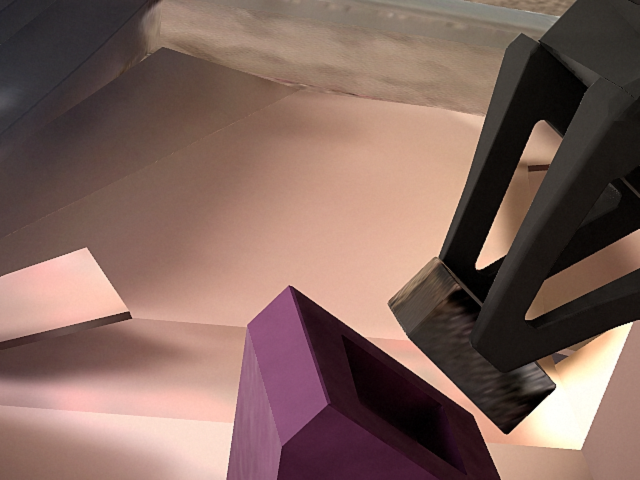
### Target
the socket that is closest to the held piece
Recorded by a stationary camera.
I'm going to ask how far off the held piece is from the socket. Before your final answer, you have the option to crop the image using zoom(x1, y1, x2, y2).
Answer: zoom(250, 210, 520, 480)
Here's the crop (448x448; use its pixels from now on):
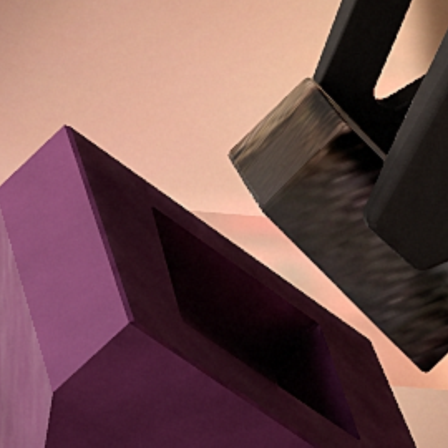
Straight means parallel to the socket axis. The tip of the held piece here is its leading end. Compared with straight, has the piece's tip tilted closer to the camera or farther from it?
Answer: Closer to the camera.
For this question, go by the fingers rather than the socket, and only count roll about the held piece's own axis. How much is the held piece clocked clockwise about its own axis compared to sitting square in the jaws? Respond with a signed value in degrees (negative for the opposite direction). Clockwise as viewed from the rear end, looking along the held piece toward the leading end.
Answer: 0
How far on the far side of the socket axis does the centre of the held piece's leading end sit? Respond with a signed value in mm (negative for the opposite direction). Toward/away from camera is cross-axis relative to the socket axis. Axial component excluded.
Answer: -0.8
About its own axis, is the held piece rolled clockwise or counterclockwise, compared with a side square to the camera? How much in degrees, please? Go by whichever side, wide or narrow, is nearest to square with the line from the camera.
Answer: counterclockwise, 27°
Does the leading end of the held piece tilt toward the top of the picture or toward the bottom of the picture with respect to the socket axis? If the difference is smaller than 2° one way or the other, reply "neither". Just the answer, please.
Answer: neither
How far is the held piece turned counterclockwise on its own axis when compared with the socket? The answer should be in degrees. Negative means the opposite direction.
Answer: -11
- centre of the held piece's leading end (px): (322,263)
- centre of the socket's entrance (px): (254,322)
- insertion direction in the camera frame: [-0.70, 0.66, 0.27]
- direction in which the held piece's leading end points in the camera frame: [-0.72, 0.69, 0.08]
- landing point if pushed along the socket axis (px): (254,324)
